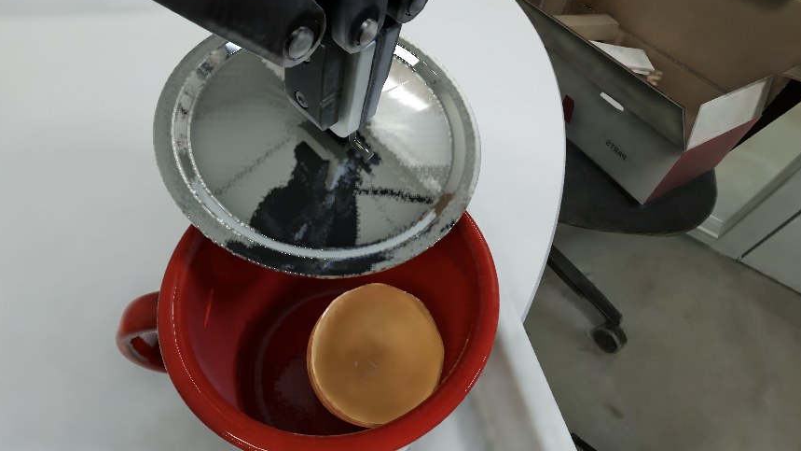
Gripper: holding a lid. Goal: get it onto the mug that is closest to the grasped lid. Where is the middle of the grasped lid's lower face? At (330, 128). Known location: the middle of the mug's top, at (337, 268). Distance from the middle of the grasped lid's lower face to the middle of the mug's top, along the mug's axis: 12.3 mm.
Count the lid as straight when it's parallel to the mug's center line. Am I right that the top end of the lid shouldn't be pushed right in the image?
Yes
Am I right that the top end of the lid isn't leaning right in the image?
No
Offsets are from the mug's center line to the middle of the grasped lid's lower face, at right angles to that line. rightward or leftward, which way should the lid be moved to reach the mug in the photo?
rightward
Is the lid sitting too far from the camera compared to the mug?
Yes
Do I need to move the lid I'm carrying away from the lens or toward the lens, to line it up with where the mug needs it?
I need to move it toward the lens.
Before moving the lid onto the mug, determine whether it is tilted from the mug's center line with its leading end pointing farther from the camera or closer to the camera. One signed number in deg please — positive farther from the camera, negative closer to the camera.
+12
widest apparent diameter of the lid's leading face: 278 px
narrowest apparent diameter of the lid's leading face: 224 px
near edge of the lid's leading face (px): (331, 258)
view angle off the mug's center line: 30 deg
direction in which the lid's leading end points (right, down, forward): [-0.21, 0.48, 0.85]
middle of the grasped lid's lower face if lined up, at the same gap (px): (336, 244)
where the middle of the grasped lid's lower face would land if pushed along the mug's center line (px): (331, 155)
